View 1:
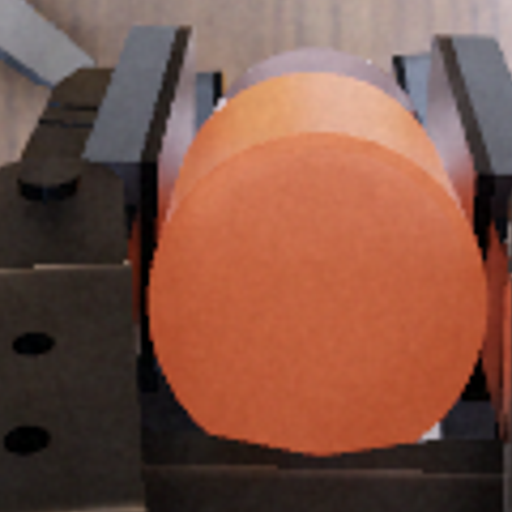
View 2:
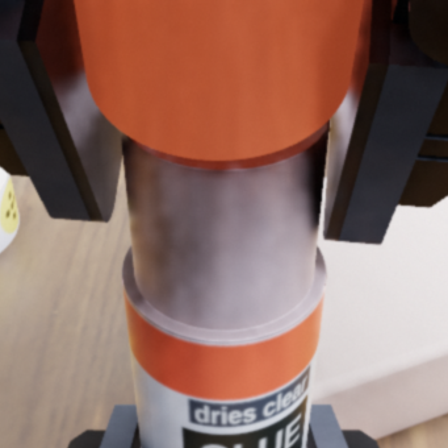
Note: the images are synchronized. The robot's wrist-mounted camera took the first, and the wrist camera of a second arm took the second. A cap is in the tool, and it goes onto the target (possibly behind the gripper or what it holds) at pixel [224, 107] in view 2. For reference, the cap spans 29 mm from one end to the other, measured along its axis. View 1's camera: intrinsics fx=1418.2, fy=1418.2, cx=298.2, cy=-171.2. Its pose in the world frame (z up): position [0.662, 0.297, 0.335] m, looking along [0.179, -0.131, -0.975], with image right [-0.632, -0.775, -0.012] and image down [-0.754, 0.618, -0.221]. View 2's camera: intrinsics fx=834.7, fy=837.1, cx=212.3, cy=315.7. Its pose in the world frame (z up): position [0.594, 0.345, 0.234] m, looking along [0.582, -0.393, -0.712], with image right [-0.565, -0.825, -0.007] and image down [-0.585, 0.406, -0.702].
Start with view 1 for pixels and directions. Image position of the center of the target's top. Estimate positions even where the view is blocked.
(315, 163)

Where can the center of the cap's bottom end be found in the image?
(311, 210)

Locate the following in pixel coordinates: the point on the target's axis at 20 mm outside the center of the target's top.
(315, 164)

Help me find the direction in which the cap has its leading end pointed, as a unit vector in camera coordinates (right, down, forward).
[-0.01, 0.01, 1.00]

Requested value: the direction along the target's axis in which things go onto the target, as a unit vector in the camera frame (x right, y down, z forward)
[0.01, 0.22, 0.98]

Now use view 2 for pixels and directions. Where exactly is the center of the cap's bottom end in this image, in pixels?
(218, 62)

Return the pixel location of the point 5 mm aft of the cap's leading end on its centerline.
(218, 21)

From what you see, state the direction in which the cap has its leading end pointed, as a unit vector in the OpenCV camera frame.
[0.00, 0.53, 0.85]

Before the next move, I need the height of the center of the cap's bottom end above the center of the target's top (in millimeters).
7.9

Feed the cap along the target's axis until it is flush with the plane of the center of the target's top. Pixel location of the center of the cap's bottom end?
(218, 129)

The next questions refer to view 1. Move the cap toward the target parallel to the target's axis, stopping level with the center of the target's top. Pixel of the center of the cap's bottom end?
(312, 207)

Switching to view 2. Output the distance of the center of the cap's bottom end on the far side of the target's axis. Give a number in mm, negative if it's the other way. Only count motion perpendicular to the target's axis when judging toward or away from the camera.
-4.4

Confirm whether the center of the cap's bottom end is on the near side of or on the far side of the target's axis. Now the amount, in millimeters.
4.4 mm to the near side

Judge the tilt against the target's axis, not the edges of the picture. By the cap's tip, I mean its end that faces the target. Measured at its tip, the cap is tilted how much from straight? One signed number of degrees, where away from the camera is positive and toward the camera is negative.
+12.4°

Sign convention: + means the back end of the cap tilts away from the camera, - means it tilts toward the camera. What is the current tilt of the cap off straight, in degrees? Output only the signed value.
-12.4

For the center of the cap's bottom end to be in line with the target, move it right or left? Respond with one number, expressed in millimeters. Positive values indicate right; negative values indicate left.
0.7

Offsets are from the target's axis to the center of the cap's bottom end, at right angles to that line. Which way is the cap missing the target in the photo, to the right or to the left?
It's missing it to the left.

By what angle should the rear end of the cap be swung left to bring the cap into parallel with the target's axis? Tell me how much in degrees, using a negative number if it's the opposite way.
0.2

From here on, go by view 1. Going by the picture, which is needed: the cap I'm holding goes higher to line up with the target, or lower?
higher

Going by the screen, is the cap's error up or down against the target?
The error is down on the screen.
